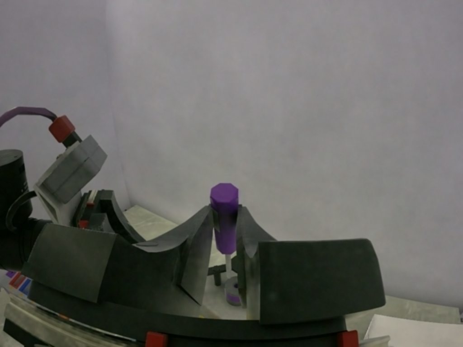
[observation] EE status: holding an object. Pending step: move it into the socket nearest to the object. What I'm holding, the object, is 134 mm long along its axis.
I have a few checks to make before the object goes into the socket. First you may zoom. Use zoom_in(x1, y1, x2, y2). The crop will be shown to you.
zoom_in(170, 230, 270, 330)
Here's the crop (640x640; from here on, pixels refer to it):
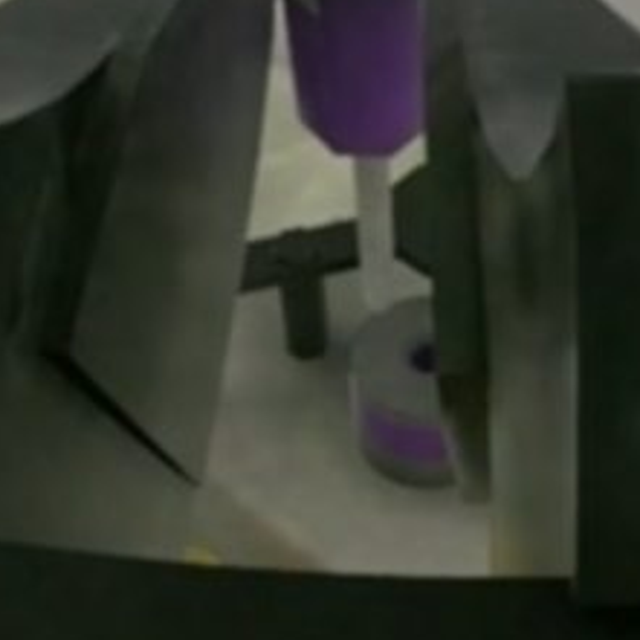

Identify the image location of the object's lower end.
(379, 305)

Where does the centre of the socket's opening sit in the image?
(429, 353)

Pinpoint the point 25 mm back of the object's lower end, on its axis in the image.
(376, 245)

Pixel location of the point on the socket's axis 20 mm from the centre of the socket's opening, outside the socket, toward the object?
(428, 281)

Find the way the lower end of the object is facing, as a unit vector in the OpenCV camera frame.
[0.01, 0.75, 0.67]

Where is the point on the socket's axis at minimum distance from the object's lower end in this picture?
(428, 299)

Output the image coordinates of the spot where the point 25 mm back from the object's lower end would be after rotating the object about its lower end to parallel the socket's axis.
(375, 205)

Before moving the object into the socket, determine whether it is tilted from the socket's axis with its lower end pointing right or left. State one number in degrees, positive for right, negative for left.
0

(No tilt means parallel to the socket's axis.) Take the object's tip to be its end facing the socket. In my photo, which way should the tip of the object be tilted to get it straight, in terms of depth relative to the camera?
Toward the camera

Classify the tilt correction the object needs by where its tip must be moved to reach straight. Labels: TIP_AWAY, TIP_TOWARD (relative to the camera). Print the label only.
TIP_TOWARD
